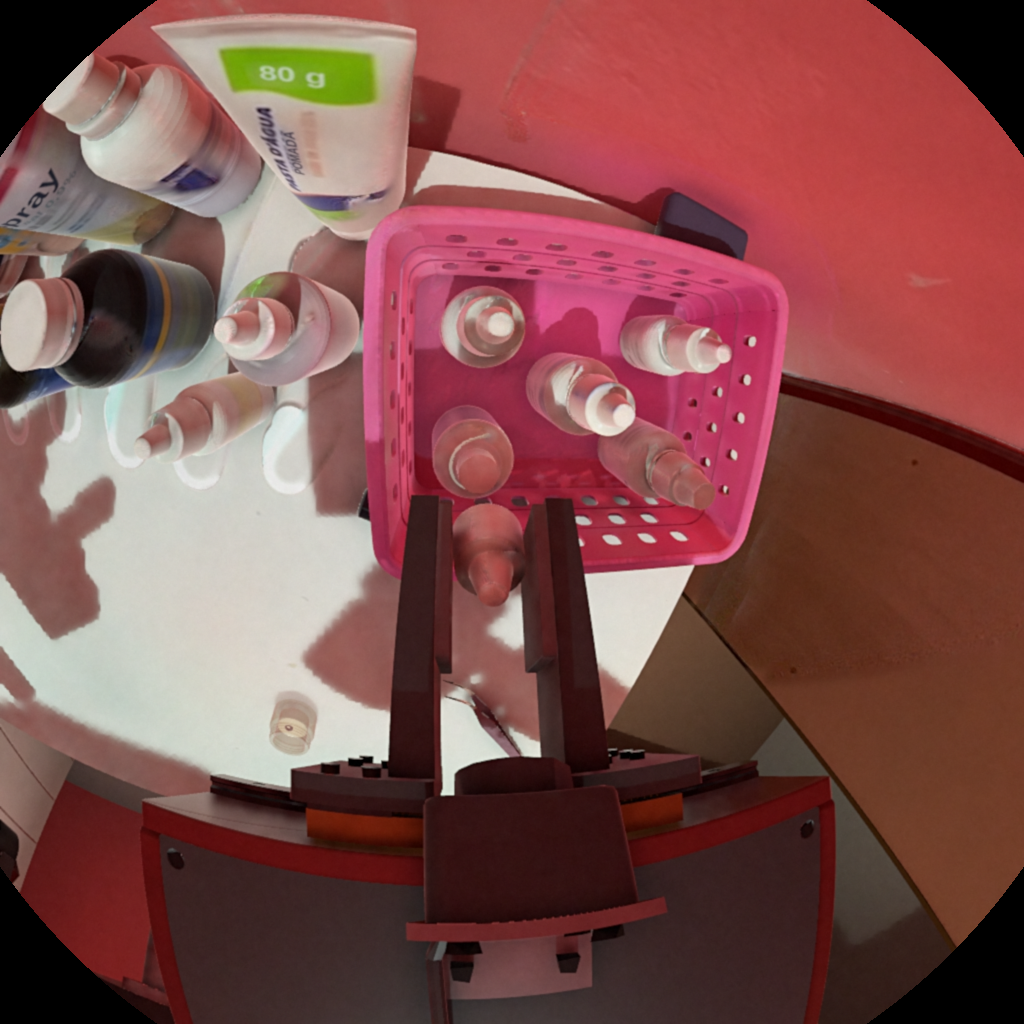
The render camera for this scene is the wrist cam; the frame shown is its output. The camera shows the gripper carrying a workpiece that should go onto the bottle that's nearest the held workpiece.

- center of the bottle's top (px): (478,474)
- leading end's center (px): (486,535)
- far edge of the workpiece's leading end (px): (496,564)
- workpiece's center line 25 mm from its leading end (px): (492,585)
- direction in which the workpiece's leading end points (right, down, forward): [-0.10, -0.41, 0.91]
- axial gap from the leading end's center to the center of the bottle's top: 28.3 mm
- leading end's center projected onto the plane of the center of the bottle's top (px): (475,498)
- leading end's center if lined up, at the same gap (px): (490,507)
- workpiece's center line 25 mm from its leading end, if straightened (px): (501,584)
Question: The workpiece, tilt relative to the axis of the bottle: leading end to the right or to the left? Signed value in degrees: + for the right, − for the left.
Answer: +5
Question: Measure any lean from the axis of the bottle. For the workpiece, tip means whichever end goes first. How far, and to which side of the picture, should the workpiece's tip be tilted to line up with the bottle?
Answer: 5° to the left
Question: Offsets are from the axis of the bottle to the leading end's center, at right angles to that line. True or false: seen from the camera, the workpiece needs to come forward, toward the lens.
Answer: True
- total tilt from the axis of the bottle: 5°
